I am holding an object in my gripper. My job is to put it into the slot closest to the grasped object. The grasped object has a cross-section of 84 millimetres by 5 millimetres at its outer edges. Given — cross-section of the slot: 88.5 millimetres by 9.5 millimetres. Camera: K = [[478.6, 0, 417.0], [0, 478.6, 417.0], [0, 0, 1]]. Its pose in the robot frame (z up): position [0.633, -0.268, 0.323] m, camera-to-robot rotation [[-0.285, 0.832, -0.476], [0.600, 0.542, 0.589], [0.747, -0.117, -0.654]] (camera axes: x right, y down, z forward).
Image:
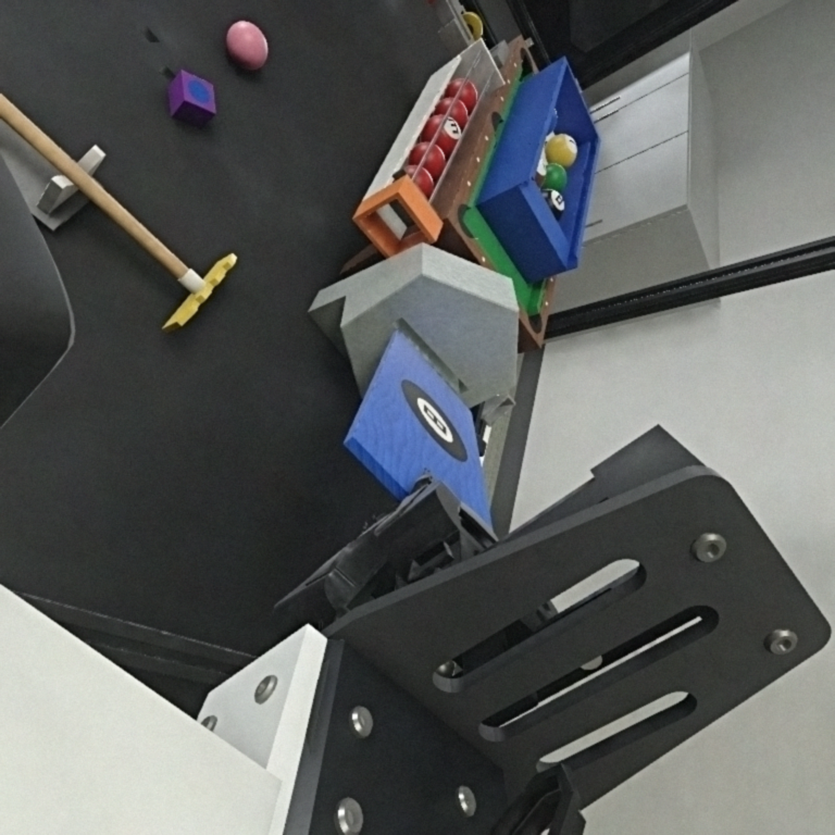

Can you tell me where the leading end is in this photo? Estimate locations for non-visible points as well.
(433, 373)

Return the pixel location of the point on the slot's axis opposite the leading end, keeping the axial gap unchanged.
(433, 373)

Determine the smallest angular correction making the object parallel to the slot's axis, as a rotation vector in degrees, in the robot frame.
[-8, 14, 21]

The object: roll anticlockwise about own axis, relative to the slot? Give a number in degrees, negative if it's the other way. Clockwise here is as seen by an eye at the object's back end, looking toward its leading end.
+5

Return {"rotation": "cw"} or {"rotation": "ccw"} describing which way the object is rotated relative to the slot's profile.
{"rotation": "ccw"}

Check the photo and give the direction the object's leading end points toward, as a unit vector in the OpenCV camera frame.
[0.04, -0.36, 0.93]

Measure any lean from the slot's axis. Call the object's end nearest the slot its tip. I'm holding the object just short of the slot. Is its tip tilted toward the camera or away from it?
Away from the camera.

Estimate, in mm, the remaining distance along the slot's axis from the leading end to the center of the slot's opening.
16.6 mm

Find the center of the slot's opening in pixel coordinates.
(433, 359)

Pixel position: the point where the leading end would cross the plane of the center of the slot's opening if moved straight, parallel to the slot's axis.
(433, 359)

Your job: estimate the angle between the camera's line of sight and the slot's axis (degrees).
41 degrees

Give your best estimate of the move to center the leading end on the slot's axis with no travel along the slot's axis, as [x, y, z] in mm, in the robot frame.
[0.1, -0.2, -0.2]

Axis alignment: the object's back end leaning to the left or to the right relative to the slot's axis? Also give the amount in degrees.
Left, 1 degree

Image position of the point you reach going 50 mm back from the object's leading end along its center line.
(432, 395)

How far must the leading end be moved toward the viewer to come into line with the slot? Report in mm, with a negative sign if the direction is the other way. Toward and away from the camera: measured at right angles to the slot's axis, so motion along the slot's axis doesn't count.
+0.1

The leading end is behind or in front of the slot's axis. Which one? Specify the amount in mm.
Behind, 0.1 mm
